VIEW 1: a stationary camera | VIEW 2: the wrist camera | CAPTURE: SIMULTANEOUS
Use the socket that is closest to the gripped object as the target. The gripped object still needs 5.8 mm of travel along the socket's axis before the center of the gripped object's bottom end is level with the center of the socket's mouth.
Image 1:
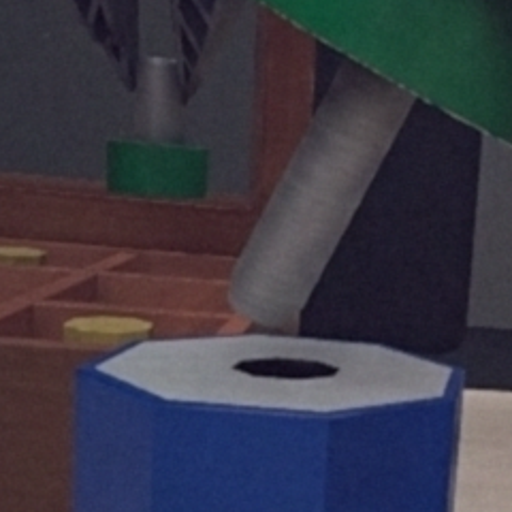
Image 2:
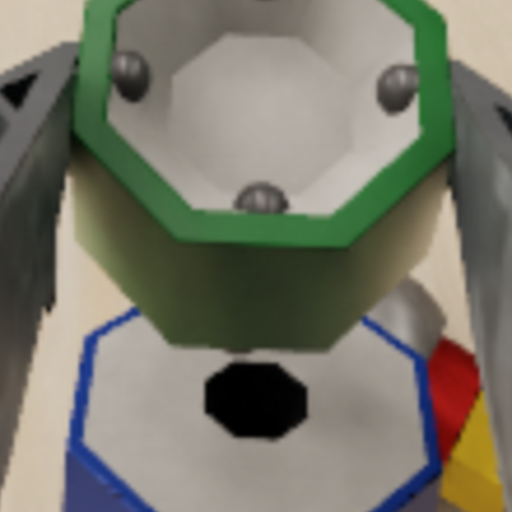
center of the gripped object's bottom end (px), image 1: (254, 314)
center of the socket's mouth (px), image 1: (287, 368)
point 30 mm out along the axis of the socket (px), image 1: (302, 74)
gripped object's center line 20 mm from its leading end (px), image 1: (346, 141)
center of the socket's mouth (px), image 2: (256, 399)
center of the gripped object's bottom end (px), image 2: (237, 329)
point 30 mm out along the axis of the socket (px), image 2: (285, 141)
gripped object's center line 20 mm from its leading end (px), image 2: (248, 228)
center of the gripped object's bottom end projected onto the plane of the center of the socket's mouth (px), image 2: (232, 375)
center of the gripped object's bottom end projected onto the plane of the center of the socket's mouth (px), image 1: (251, 370)
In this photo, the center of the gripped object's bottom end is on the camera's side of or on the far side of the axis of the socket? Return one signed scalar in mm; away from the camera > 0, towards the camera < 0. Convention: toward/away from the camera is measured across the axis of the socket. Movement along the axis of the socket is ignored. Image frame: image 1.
-1.7
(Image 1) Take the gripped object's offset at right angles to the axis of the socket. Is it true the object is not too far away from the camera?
Yes
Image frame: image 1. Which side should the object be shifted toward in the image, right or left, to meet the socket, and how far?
Right, 3.4 mm
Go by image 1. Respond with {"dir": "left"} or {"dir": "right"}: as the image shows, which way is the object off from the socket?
{"dir": "left"}
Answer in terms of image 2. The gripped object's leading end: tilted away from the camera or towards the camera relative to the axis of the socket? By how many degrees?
away, 24°
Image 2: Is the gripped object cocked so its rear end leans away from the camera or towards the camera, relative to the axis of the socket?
towards
